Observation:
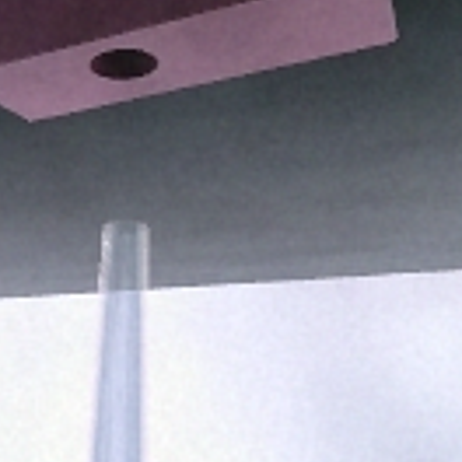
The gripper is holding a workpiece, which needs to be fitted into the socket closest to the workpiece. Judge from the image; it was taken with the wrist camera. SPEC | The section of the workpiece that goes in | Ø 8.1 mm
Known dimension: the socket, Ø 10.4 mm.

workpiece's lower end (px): (125, 226)
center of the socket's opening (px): (124, 64)
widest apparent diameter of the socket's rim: 69 px
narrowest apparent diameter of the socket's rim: 31 px
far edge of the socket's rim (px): (124, 79)
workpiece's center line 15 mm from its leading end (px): (121, 337)
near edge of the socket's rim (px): (123, 48)
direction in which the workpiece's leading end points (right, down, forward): [0.00, -0.85, 0.53]
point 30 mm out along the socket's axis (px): (131, 267)
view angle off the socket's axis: 63.7°
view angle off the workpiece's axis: 67.8°
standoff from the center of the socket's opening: 24 mm
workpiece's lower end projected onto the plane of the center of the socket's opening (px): (120, 69)
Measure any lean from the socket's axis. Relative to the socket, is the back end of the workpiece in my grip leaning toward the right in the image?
No
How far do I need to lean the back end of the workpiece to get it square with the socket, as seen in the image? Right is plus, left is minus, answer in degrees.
3.7°
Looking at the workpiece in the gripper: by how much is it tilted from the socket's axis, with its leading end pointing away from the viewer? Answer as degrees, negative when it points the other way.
9.7
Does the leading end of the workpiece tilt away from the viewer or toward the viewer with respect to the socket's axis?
away
